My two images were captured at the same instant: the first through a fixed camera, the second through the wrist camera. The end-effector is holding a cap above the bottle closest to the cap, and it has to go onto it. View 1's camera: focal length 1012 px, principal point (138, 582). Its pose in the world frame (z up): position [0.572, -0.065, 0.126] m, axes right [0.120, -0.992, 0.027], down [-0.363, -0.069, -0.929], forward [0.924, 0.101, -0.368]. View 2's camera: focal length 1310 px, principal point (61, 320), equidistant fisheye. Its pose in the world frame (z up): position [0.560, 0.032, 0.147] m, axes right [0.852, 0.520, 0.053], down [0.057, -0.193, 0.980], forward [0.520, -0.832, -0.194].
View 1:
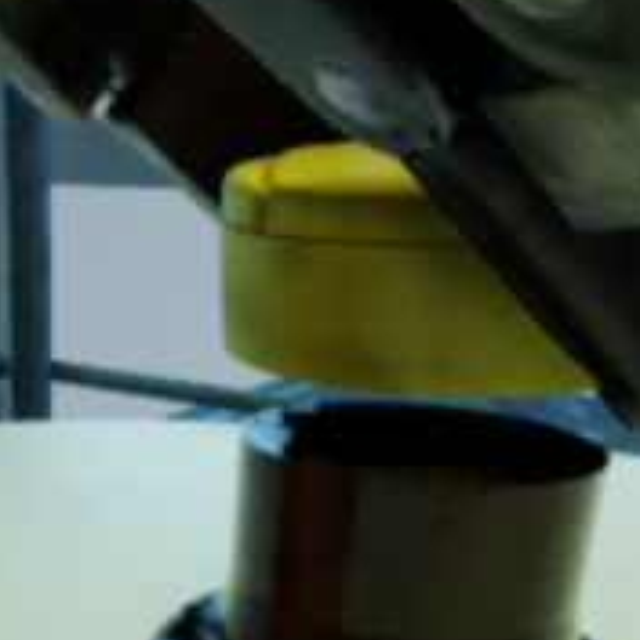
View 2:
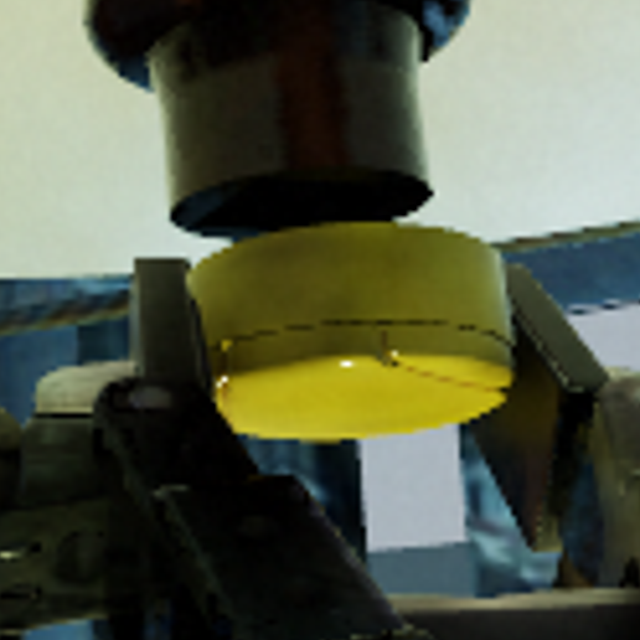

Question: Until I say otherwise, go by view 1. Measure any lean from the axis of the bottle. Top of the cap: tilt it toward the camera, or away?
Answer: Away

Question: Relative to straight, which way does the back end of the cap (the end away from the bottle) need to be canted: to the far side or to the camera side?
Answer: Far side

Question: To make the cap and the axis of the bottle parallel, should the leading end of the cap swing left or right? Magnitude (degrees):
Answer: Left, 2°

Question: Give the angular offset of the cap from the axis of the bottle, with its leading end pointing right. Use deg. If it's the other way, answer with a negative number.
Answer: 2

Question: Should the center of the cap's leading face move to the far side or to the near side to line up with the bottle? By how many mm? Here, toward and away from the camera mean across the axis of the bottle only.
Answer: Near side, 7.6 mm

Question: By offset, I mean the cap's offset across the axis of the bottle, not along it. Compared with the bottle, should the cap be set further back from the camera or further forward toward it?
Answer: Further forward
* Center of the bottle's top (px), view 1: (417, 437)
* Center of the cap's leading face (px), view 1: (432, 340)
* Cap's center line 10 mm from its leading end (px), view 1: (443, 229)
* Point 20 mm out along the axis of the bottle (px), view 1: (448, 202)
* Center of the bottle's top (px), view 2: (300, 207)
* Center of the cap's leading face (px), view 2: (343, 277)
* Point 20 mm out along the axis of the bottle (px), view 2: (316, 371)
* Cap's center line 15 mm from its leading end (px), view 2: (351, 395)
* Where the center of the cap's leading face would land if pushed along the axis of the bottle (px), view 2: (337, 217)
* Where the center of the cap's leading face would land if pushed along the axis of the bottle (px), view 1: (421, 420)

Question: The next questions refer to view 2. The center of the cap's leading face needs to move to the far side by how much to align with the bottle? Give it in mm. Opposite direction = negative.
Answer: -6.2

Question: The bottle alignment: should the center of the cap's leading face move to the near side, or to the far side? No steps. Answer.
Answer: Near side

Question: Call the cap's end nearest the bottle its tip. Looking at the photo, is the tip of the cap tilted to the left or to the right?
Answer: To the right.

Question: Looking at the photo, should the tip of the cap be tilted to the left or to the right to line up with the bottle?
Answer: To the left.
